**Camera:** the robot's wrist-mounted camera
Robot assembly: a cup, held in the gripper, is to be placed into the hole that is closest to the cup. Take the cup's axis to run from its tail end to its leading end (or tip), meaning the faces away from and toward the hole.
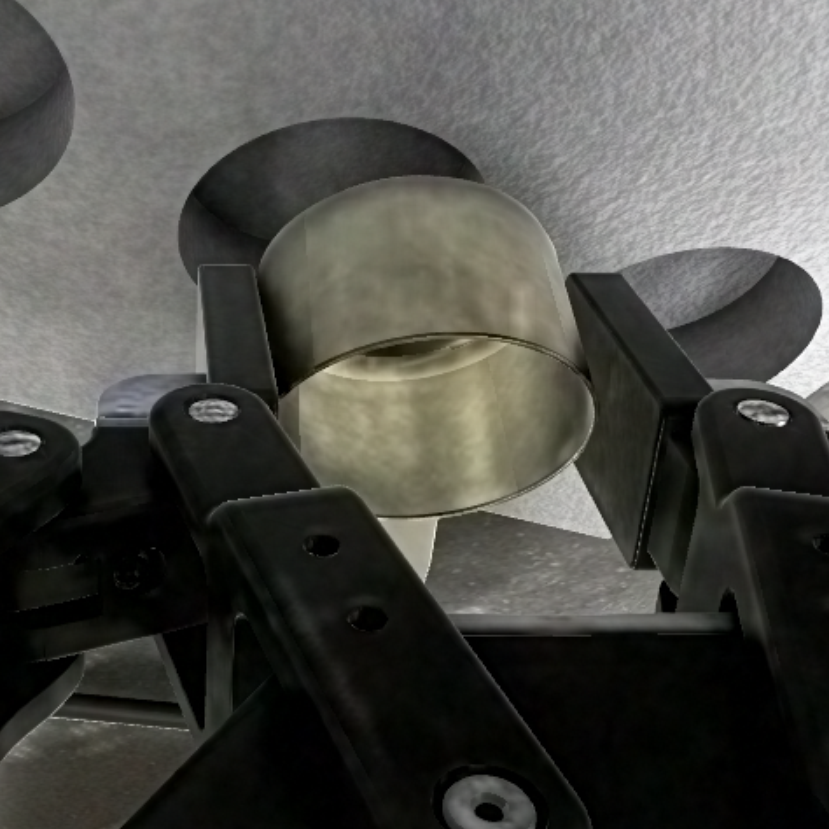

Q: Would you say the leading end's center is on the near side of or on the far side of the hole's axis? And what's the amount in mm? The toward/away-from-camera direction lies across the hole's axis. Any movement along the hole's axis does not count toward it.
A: 4 mm to the far side
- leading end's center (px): x=399, y=263
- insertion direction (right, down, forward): [-0.04, -0.80, 0.60]
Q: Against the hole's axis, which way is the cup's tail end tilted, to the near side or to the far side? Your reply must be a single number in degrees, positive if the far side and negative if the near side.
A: +1
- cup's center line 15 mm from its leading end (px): x=413, y=354
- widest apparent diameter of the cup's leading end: 276 px
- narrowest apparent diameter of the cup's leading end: 175 px
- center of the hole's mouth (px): x=334, y=235
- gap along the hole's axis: 3 mm
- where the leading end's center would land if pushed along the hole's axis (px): x=397, y=245
